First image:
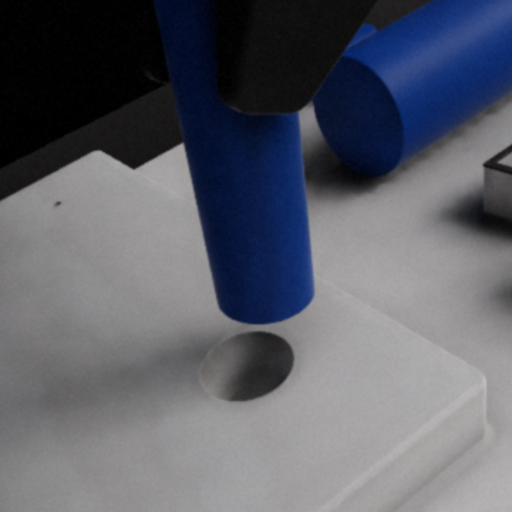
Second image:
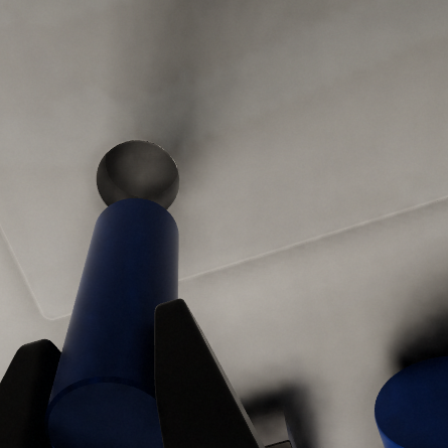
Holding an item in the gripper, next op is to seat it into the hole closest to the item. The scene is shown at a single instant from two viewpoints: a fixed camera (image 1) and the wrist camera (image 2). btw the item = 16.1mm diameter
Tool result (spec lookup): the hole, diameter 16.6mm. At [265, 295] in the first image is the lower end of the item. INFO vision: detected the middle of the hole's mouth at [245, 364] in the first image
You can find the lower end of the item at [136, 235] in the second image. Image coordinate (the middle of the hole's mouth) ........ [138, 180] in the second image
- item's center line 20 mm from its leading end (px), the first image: [249, 186]
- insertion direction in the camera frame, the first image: [0.27, 0.74, 0.62]
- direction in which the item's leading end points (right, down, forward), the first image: [0.18, 0.77, 0.61]
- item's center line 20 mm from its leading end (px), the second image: [128, 294]
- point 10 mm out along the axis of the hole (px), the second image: [133, 197]
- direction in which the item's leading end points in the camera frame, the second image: [0.00, -0.44, 0.90]
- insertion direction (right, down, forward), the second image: [0.01, -0.35, 0.94]
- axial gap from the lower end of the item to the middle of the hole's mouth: 12.5 mm
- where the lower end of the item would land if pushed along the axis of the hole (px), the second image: [141, 212]
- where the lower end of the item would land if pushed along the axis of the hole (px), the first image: [280, 348]
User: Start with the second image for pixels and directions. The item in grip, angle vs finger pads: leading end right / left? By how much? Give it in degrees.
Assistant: 0.9° left
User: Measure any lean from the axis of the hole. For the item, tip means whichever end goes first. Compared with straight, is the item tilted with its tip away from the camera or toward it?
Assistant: It's tilted with its tip toward the camera.
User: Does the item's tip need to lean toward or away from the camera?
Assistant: It needs to lean away from the camera.
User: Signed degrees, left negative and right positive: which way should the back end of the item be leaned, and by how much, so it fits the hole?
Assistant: -2.1°
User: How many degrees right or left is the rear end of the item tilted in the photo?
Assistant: 2.1° right.
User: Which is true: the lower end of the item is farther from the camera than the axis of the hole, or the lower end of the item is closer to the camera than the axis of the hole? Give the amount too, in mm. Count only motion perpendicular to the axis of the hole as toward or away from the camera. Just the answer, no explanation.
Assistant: 6.5 mm farther
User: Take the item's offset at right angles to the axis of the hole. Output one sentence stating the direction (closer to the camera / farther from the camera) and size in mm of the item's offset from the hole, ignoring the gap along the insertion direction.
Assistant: The item is 6.5 mm farther from the camera.
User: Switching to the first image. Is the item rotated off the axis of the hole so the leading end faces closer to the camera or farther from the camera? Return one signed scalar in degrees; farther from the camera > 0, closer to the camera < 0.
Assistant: -1.3
